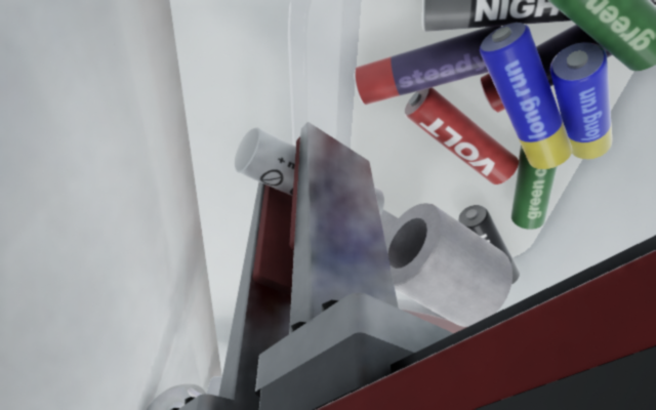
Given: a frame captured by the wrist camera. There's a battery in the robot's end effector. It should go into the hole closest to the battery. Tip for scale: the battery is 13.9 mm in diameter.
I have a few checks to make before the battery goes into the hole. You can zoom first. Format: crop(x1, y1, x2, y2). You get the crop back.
crop(240, 90, 500, 350)
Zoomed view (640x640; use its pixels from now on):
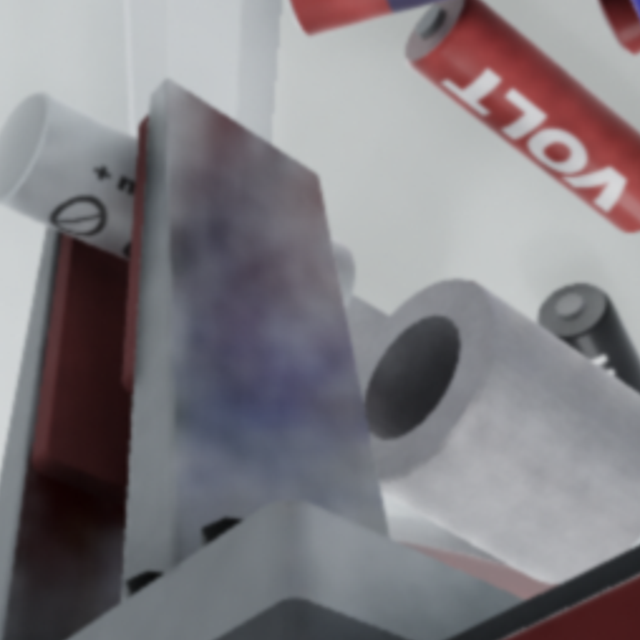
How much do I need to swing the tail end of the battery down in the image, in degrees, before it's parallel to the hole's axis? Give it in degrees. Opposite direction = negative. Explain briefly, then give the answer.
Leading end at [330, 292]
50 mm back along its center line: [14, 145]
If it were straight, that would be at [19, 93]
The difference has a component of 45.7 px down in the image
At about 8.43 px/mm, that's 45.7 / 8.43 = 5.4 mm
Its tail end leans asin(5.4 / 50) = 6° that way, so its leading end points up in the image
=> -6
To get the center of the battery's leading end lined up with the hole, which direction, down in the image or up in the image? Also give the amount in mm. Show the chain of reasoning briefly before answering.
Leading end at [330, 292], hole at [410, 376]
Gap along the axis ≈ 16.4 mm
Pushed straight in, it lands at [417, 347]
Its miss has a component of 28.0 px up in the image
Scale that way ≈ 6.97 px/mm
Offset = 28.0 / 6.97 = 4.0 mm
=> 4.0 mm down
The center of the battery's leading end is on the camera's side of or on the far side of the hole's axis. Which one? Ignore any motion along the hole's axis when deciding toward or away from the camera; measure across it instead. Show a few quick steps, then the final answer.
Leading end at [330, 292], hole at [410, 376]
Gap along the axis ≈ 16.4 mm
Pushed straight in, it lands at [417, 347]
Its miss has a component of 9.1 px away from the camera
Scale that way ≈ 3.62 px/mm
Offset = 9.1 / 3.62 = 2.5 mm
=> Far side
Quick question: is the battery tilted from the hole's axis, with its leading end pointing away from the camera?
Yes
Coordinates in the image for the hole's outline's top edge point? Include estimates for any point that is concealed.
[447, 317]
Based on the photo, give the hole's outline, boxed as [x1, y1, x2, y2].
[363, 315, 460, 440]
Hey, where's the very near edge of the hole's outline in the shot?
[442, 398]
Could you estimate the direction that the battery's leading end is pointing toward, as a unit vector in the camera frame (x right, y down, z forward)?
[0.78, 0.34, 0.53]
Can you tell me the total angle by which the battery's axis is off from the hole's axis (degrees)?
15
